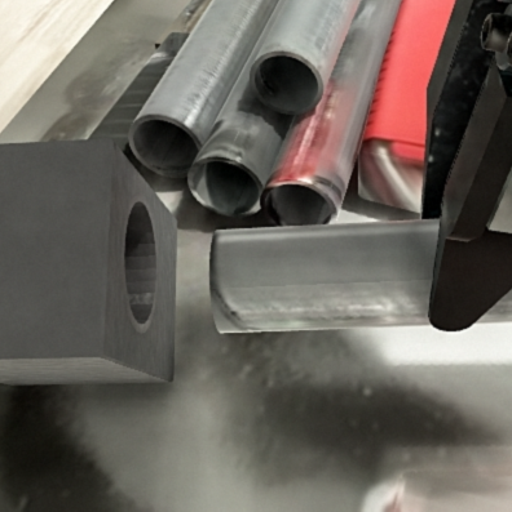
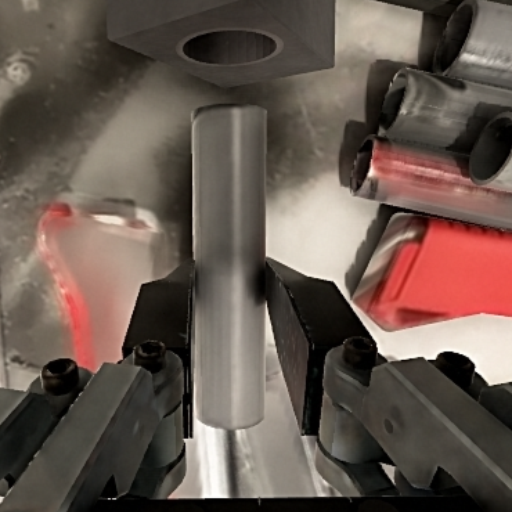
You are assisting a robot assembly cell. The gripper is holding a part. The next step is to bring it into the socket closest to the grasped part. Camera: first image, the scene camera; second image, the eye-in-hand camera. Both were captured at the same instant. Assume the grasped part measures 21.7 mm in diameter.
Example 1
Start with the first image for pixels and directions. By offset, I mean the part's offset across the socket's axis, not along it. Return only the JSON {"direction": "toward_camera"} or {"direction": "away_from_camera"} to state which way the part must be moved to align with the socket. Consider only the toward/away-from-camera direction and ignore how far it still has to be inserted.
{"direction": "toward_camera"}
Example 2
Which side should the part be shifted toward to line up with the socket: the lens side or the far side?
the lens side
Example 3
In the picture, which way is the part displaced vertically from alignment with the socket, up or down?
Down
